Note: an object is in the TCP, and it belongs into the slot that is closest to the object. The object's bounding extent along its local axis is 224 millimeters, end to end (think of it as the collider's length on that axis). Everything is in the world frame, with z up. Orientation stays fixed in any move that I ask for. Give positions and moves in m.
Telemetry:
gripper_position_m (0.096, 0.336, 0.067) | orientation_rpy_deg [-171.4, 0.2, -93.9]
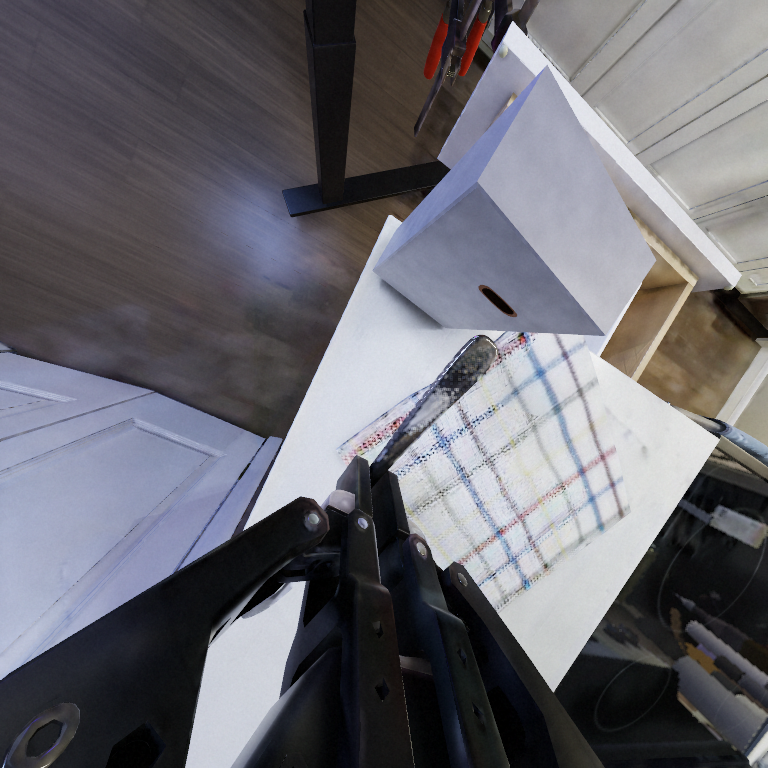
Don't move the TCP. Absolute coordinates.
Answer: (0.096, 0.336, 0.067)

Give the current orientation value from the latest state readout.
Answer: [-171.4, 0.2, -93.9]
